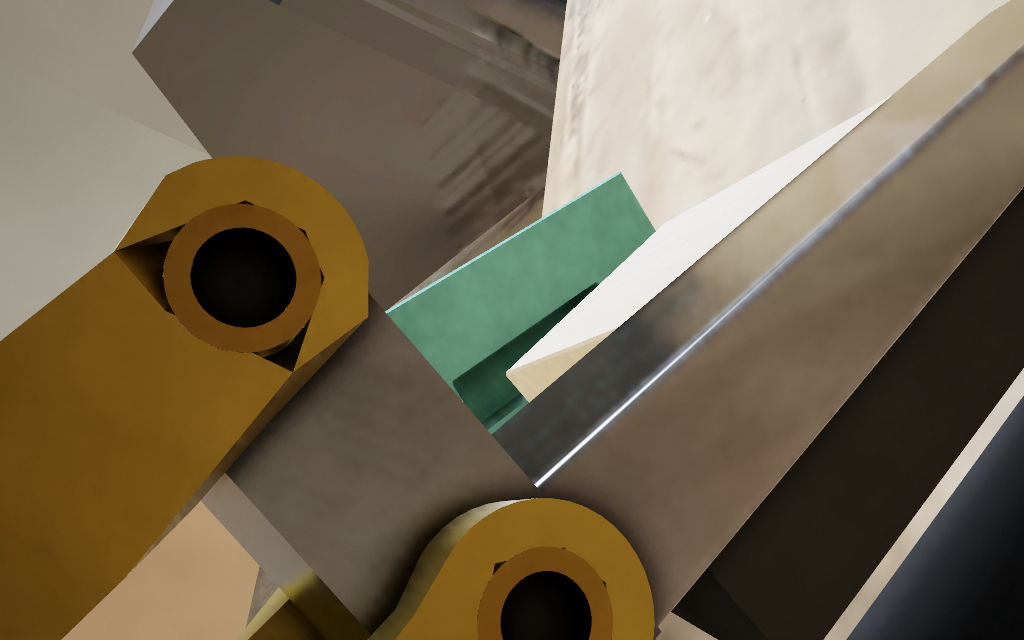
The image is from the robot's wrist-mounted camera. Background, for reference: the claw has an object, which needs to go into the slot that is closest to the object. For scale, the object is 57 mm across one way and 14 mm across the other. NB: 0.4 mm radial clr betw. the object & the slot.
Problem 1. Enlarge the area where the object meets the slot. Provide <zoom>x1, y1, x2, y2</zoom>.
<zoom>360, 130, 760, 530</zoom>
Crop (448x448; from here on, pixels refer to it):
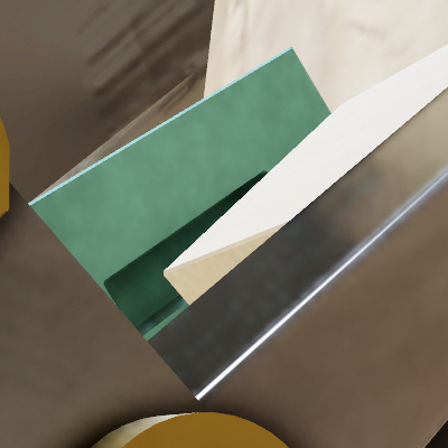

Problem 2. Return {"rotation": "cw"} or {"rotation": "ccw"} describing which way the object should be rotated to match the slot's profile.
{"rotation": "cw"}

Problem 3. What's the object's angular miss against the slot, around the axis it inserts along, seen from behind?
9 degrees counterclockwise

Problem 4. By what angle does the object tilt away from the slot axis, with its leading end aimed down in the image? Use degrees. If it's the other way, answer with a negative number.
0

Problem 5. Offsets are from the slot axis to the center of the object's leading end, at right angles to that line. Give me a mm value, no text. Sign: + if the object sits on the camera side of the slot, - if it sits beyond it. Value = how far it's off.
4.2

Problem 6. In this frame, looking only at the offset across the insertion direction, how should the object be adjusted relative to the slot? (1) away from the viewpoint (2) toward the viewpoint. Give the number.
1

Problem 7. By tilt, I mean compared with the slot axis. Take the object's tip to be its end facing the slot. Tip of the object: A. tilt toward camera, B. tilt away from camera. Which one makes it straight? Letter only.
A
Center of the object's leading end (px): (276, 210)
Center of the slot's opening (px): (205, 249)
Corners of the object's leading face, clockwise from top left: (160, 273), (341, 103), (382, 153), (206, 326)
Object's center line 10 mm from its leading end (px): (298, 201)
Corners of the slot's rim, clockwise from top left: (102, 282), (265, 169), (296, 220), (137, 339)
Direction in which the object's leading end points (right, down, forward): [-0.34, 0.18, 0.92]
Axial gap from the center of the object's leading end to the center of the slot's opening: 32.9 mm
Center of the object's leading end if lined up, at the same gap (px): (293, 211)
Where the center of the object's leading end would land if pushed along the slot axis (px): (189, 248)
